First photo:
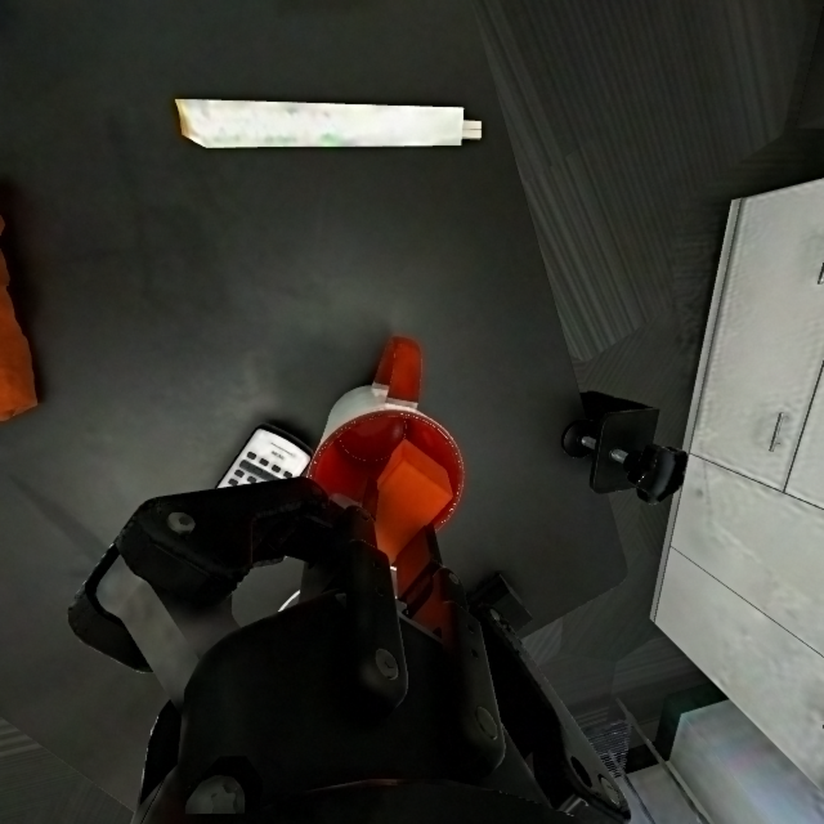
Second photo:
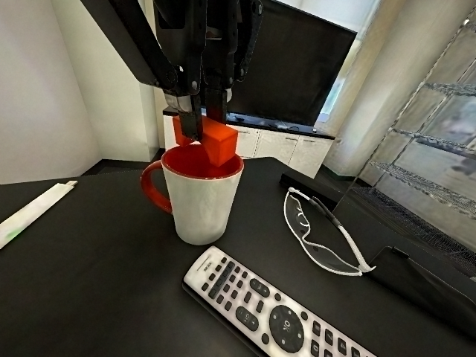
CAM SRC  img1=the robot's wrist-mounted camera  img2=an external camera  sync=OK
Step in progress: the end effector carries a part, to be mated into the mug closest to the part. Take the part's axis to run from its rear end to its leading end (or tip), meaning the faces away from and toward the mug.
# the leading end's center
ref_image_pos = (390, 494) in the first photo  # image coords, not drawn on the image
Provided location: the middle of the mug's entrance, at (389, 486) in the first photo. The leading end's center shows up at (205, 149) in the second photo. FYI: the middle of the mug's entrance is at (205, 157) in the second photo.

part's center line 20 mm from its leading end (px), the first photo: (388, 514)
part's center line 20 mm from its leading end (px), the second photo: (205, 133)
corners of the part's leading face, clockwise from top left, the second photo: (175, 143), (195, 135), (235, 155), (218, 168)
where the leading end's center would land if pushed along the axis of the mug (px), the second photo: (205, 157)
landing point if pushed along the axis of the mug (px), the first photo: (388, 486)
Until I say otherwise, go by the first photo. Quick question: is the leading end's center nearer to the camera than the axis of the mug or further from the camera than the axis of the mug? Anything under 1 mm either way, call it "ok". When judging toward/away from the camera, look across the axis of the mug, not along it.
ok
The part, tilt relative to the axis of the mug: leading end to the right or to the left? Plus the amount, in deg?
11° right
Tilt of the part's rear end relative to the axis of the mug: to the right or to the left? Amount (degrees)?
11° left
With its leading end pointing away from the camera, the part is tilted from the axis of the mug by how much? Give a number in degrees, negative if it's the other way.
5
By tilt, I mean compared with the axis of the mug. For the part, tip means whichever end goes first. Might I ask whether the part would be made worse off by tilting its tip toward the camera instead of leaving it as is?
No
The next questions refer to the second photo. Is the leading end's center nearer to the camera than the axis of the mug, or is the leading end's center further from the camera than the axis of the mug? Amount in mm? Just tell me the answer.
0.5 mm nearer
